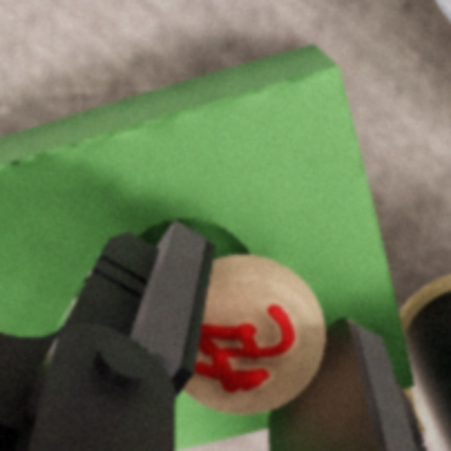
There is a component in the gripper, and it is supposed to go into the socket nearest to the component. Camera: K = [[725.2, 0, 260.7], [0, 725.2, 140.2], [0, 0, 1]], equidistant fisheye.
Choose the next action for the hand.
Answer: Tilt the component's tail end 3° away from the camera, pivoting on its leading end. Shift the component 9 mm left and 2 mm away from the camera. Then slide it straight in.
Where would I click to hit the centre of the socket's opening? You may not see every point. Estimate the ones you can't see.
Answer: (187, 284)
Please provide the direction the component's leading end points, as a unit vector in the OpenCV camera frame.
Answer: [-0.03, -0.20, 0.98]
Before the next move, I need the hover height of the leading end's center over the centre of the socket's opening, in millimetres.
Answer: 18
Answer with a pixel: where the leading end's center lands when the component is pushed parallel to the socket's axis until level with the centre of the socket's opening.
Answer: (238, 273)
